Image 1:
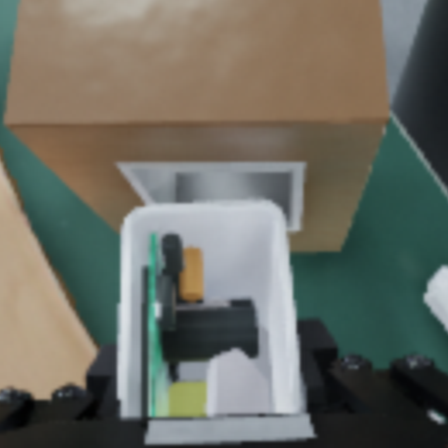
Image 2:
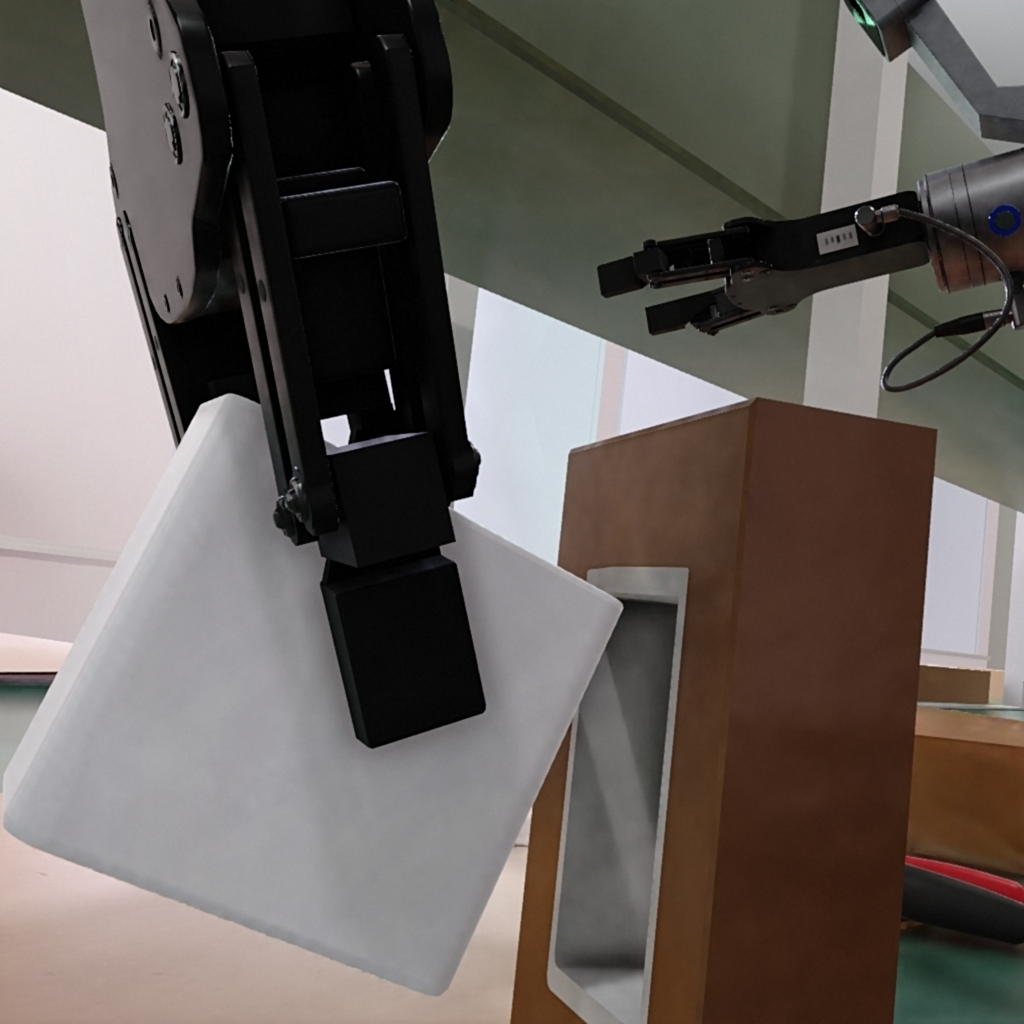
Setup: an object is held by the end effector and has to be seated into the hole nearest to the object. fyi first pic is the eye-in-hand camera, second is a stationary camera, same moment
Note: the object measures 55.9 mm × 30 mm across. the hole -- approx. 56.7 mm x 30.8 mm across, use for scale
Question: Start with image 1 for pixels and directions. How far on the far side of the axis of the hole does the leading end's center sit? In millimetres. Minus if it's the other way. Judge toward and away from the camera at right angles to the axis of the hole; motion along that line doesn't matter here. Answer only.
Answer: -0.4
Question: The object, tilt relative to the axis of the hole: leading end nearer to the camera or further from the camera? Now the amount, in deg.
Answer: Further, 19.9°
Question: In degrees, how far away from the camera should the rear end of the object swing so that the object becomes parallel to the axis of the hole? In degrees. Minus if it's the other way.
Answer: 19.9
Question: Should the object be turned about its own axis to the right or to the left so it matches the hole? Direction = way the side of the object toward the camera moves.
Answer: Left
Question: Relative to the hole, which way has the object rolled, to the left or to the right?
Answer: Right
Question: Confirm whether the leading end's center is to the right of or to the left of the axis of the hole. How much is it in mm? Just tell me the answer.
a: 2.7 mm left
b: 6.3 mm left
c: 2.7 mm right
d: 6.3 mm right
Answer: a
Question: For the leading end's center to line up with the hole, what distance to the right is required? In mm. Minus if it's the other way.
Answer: 2.7
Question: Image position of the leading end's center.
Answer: [209, 271]
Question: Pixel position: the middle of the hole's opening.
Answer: [223, 203]
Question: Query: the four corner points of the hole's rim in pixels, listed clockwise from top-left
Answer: [130, 168], [293, 167], [292, 228], [172, 229]
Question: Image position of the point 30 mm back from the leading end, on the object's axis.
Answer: [214, 402]
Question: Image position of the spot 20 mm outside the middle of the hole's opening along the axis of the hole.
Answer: [221, 293]
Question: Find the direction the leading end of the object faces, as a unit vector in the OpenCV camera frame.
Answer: [-0.01, -0.76, 0.65]
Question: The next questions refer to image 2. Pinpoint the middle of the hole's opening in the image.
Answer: [611, 791]
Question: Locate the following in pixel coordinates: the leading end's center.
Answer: [504, 777]
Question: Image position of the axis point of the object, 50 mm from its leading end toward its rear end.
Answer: [177, 627]
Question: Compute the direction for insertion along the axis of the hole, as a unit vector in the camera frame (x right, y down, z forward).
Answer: [0.94, 0.13, 0.31]
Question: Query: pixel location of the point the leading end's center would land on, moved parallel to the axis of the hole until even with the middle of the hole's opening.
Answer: [605, 784]
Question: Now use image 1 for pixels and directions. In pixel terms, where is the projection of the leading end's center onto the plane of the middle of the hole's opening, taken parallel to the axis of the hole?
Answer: [211, 202]
